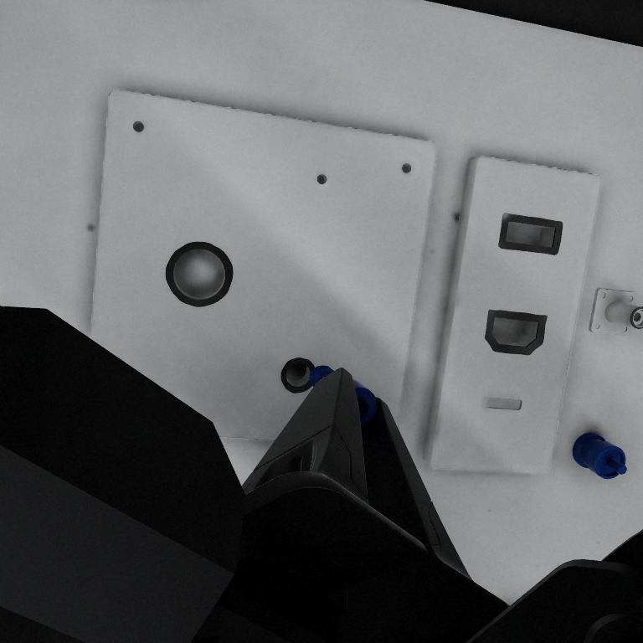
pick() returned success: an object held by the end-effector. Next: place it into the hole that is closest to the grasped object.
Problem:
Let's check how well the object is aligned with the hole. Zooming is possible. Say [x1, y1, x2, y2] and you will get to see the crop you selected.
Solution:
[270, 290, 370, 390]
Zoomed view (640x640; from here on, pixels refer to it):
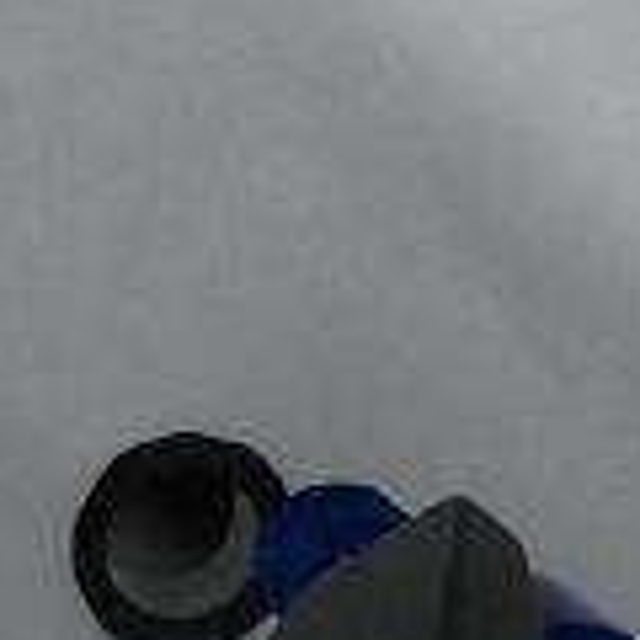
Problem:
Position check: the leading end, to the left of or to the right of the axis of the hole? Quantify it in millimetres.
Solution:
Right, 5 mm
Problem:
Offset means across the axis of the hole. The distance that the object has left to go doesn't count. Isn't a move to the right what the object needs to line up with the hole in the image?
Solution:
No
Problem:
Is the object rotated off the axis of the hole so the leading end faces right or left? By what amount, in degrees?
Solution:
Unclear from this view: somewhere between 35° left and 4° left. I'd look again from closer, or from another side.
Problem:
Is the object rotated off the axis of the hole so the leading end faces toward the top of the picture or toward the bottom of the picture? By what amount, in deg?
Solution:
Unclear from this view: probably between 23° up and 8° down. I'd look again from closer, or from another side.
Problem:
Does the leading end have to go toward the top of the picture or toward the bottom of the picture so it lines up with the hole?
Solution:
Down
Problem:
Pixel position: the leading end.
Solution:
(328, 553)
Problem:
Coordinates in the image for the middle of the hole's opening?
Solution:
(184, 545)
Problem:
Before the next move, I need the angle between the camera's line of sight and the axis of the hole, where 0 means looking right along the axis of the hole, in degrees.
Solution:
16°
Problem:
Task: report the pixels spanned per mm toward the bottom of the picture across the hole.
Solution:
17.5
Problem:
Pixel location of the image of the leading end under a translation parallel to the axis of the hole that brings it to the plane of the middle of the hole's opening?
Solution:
(269, 476)
